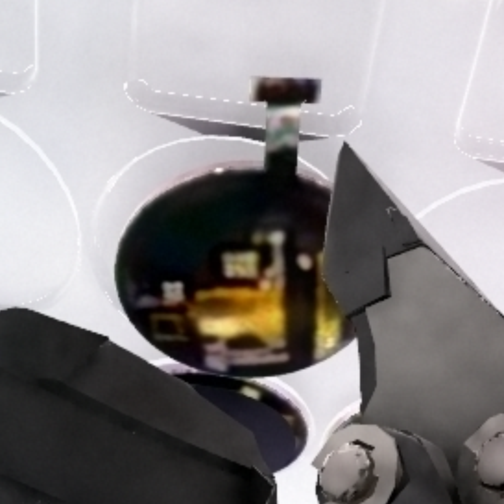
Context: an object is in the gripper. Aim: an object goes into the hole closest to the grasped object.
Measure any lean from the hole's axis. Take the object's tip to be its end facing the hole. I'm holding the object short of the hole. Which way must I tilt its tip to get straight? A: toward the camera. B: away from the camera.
A
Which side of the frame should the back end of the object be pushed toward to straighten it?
Left
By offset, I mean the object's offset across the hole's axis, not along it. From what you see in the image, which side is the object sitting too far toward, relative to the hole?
The right
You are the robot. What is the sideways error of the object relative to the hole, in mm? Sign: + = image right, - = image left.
+5 mm
